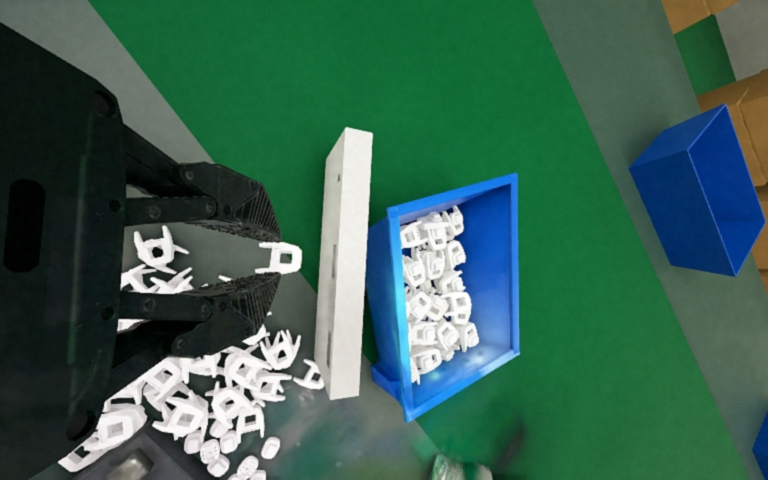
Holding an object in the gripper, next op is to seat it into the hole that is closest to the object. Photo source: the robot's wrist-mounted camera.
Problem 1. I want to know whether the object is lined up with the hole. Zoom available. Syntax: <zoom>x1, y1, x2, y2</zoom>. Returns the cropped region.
<zoom>220, 220, 370, 370</zoom>
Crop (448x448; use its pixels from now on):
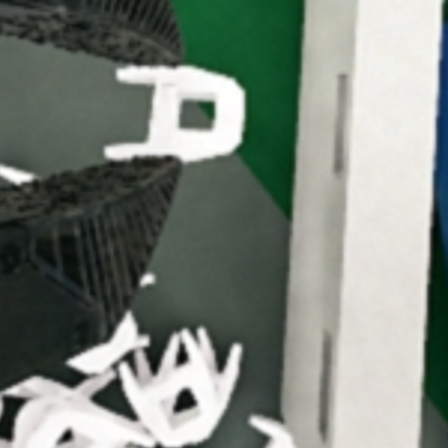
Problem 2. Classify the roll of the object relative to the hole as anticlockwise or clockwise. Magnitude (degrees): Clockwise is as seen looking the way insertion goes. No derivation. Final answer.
anticlockwise, 17°
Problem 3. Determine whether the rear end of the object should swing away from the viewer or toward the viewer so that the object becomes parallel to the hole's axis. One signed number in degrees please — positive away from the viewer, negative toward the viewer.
-13
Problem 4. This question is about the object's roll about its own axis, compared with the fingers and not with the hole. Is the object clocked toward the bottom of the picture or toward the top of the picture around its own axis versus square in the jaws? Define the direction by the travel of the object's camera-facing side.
up
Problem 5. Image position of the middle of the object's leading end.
[242, 116]
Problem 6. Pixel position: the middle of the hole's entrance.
[340, 125]
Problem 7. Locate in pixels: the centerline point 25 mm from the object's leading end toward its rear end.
[133, 112]
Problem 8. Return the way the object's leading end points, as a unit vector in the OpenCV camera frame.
[0.99, 0.05, 0.15]
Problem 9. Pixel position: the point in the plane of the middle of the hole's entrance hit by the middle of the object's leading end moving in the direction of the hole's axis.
[349, 120]
